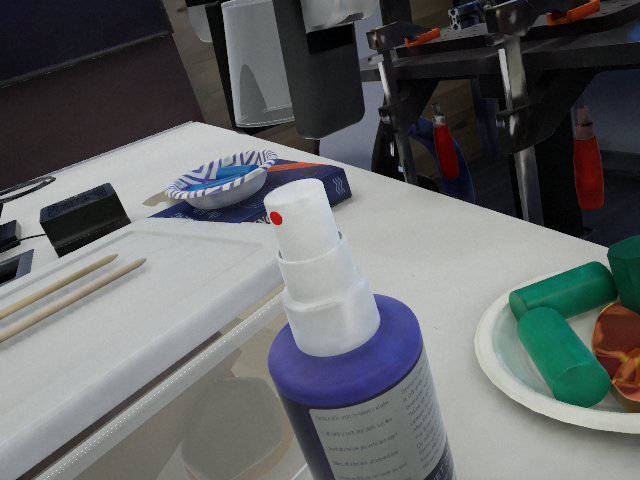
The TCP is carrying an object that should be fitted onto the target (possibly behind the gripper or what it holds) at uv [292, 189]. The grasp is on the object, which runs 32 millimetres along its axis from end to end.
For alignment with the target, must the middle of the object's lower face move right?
No
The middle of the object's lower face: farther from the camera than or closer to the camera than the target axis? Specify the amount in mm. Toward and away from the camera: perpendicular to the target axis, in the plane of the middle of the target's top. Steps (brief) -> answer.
Bottom at (279, 115), target at (292, 189)
Gap along the axis ≈ 18.7 mm
Pushed straight on, it lands at (299, 175)
Its miss has a component of 11.9 px farther from the camera
Scale that way ≈ 0.96 px/mm
Offset = 11.9 / 0.96 = 12.4 mm
Answer: Farther, 12.4 mm
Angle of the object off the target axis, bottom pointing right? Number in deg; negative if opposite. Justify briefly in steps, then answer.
Bottom at (279, 115)
30 mm back along its center line: (256, 3)
If it were straight, that would be at (244, 6)
The difference has a component of 12.5 px right
At about 3.74 px/mm, that's 12.5 / 3.74 = 3.3 mm
Its back end leans asin(3.3 / 30) = 6° that way, so its bottom points left
Answer: -6
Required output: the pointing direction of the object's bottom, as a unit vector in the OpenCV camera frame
[0.17, 0.90, 0.40]
